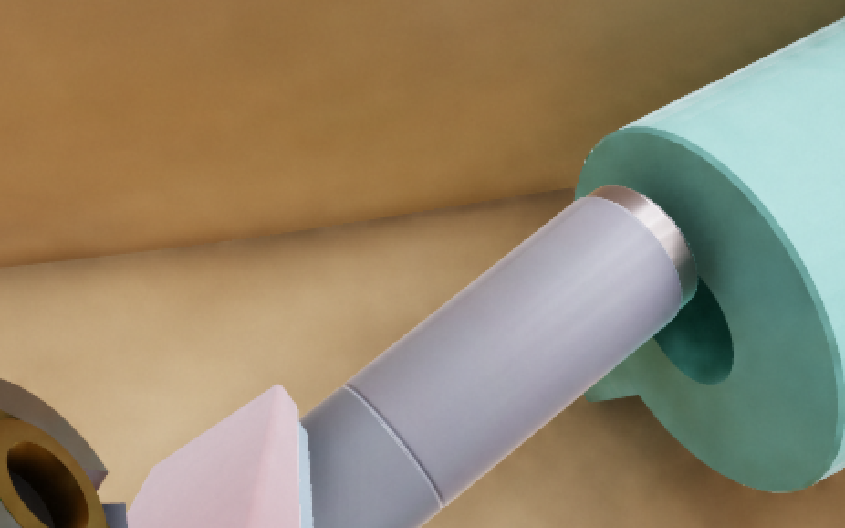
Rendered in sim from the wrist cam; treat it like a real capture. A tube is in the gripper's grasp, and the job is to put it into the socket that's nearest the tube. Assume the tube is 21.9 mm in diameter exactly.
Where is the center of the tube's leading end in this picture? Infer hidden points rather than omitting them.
(640, 245)

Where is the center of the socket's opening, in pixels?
(682, 319)

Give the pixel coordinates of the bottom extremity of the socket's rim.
(715, 384)

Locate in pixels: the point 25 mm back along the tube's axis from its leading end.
(509, 351)

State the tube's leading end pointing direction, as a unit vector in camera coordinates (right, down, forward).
[0.78, -0.62, 0.10]

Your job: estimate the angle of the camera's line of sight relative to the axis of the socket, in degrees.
62.8

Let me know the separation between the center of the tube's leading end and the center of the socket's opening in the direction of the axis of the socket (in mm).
4.8

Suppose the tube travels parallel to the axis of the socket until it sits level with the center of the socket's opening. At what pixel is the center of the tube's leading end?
(669, 231)

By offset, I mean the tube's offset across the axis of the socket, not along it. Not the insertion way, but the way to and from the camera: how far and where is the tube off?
8.7 mm too close to the camera

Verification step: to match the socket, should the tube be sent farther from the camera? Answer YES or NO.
YES

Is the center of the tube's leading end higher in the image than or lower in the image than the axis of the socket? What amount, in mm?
12.6 mm higher

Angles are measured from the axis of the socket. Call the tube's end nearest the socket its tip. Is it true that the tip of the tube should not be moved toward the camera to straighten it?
No
